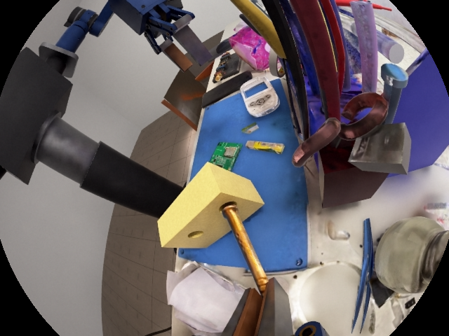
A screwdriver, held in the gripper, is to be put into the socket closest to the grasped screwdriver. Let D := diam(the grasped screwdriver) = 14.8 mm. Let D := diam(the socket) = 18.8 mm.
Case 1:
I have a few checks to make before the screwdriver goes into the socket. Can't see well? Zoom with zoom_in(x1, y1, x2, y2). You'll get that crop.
zoom_in(180, 170, 290, 280)
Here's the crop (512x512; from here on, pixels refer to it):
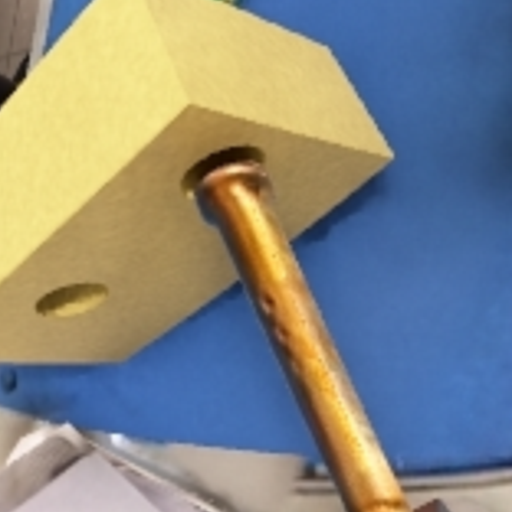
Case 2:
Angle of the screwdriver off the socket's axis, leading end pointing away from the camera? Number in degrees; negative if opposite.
2
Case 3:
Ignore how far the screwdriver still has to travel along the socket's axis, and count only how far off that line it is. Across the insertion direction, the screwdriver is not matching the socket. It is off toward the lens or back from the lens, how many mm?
Toward the lens, 7.0 mm.
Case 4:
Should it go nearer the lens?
No
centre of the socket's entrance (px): (223, 173)
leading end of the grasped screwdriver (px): (227, 179)
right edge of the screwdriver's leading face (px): (263, 163)
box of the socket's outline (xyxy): [179, 145, 265, 198]
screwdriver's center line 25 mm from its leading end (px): (276, 288)
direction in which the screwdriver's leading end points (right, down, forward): [-0.33, -0.65, 0.68]
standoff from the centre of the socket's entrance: 5.4 mm
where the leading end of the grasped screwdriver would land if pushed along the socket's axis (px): (218, 157)
